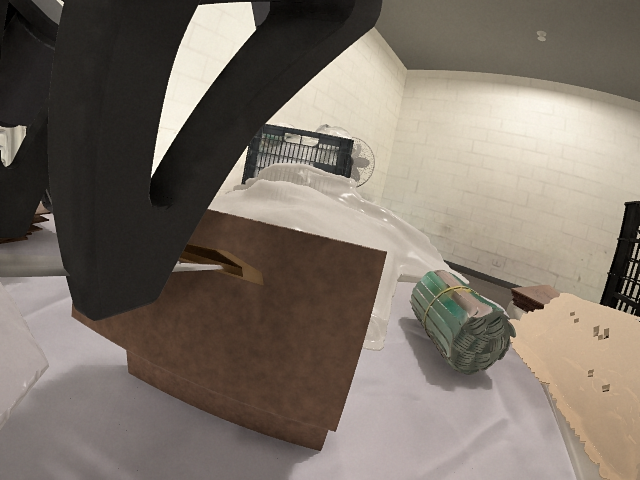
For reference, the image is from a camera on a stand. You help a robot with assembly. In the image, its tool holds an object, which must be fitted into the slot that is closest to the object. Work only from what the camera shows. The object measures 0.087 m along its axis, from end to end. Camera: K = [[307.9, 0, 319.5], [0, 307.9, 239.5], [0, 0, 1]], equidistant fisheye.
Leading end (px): (162,262)
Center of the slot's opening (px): (172,246)
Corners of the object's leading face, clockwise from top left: (117,258), (218,264), (218,267), (117,260)
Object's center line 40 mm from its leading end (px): (41,261)
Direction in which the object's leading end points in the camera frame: [0.10, 0.07, 0.99]
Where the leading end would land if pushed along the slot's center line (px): (168,262)

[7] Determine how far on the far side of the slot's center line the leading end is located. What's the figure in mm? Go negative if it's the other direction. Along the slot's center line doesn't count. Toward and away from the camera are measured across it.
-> 1.3

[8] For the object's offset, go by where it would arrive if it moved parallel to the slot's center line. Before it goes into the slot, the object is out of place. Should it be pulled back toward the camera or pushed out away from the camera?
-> Pulled back

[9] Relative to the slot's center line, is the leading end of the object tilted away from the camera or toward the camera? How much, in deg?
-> Away, 1°

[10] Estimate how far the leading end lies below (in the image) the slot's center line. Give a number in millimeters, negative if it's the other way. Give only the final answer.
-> 4.8

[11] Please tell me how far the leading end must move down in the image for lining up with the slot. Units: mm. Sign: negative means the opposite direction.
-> -4.8
